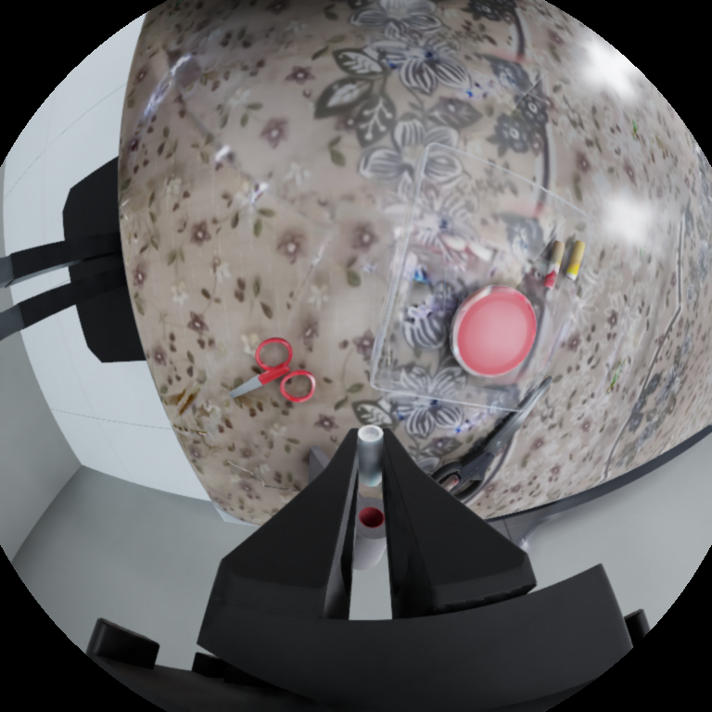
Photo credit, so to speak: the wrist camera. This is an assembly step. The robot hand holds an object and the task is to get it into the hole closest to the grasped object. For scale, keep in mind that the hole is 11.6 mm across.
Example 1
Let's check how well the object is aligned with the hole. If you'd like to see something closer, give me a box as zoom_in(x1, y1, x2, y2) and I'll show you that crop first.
zoom_in(280, 370, 460, 550)
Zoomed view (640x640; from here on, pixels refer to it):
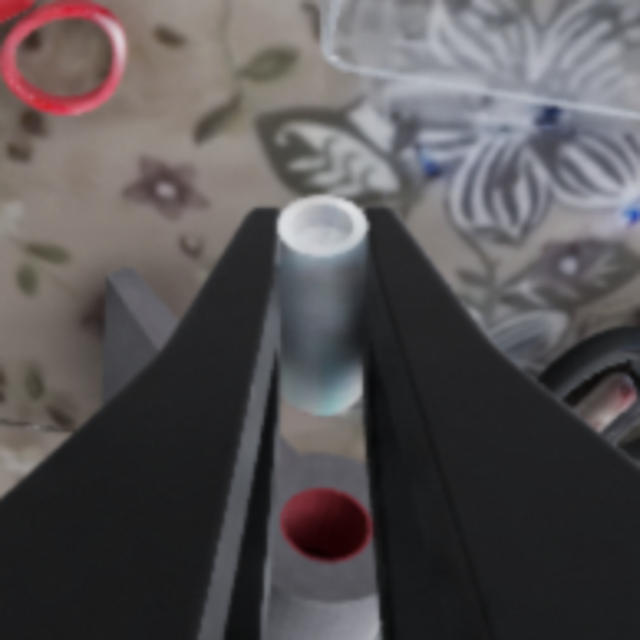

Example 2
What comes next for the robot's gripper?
Tilt the object's rear end 8° right and 5° to the far side, pivoting on its leading end. Move the object 5.8 mm right and 3.8 mm to the near side. Then push it straight in.
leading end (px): (320, 387)
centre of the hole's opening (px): (326, 524)
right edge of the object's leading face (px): (364, 395)
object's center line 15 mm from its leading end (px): (321, 308)
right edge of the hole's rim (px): (368, 535)
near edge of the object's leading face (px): (310, 421)
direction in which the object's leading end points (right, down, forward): [0.03, 0.89, 0.46]
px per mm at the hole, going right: 7.4
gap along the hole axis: 23.7 mm
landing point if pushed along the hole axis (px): (291, 492)
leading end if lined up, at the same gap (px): (360, 422)
